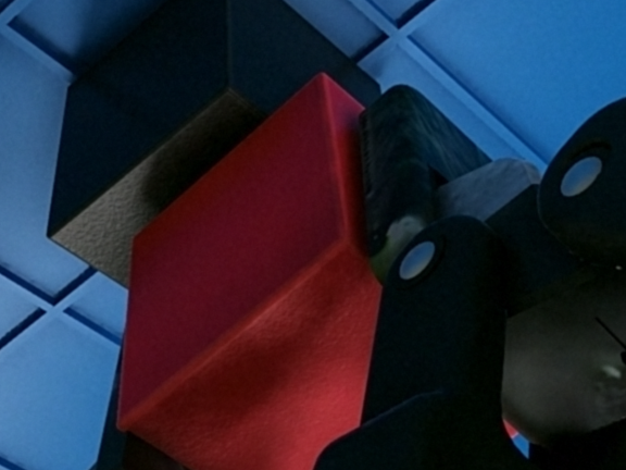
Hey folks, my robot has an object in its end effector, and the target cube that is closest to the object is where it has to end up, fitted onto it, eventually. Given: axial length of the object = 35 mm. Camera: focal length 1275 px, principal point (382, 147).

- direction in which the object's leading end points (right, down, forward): [-0.11, -0.54, 0.84]

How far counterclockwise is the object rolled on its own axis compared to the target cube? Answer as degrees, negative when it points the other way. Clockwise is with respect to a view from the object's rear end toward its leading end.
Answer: 1
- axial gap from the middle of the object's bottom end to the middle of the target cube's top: 0.4 cm
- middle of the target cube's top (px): (229, 234)
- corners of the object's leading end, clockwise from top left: (130, 237), (321, 68), (500, 224), (316, 370)
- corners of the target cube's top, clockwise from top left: (41, 238), (227, 84), (410, 229), (230, 359)
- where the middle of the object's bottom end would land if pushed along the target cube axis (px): (316, 212)
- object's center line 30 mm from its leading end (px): (337, 386)

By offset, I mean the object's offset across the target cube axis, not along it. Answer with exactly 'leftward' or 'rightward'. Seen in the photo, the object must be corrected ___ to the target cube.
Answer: leftward

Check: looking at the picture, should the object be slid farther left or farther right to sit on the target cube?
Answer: Farther left

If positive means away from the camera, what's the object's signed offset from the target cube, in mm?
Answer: -3 mm

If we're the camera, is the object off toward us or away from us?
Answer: toward us
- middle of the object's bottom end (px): (318, 231)

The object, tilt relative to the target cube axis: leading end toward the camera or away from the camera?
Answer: away
